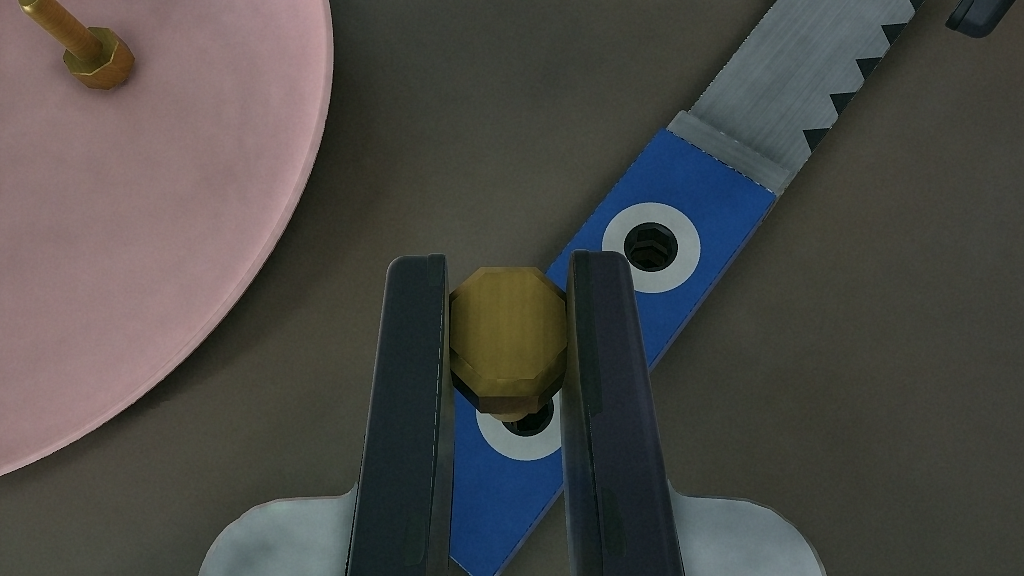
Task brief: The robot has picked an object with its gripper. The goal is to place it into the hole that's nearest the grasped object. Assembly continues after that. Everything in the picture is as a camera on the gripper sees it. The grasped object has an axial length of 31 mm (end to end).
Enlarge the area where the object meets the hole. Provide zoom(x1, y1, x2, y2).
zoom(410, 310, 600, 500)
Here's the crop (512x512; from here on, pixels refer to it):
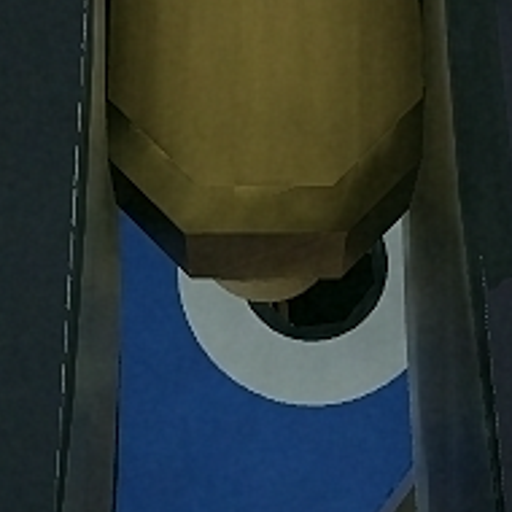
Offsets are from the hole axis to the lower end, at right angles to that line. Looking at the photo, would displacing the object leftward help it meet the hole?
Yes
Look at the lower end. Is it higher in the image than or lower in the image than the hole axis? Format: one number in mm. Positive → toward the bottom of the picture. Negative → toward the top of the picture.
3.0
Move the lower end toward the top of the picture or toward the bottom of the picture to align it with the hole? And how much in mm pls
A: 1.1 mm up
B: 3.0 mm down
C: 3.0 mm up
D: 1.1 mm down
C
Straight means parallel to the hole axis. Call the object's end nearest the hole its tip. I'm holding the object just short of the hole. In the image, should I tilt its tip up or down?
Up
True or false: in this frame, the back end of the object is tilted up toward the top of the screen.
True
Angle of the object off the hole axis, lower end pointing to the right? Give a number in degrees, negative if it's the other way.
-7
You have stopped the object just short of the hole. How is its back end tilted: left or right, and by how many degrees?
Right, 7°
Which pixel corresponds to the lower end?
x=265, y=242
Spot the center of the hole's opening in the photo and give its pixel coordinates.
x=311, y=263
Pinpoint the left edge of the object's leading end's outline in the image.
x=200, y=240
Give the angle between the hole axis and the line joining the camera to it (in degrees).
9
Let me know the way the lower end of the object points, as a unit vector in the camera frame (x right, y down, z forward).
[0.00, 0.43, 0.90]
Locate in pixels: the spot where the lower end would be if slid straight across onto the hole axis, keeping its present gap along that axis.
x=250, y=190
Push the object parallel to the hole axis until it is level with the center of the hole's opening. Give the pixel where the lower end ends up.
x=323, y=303
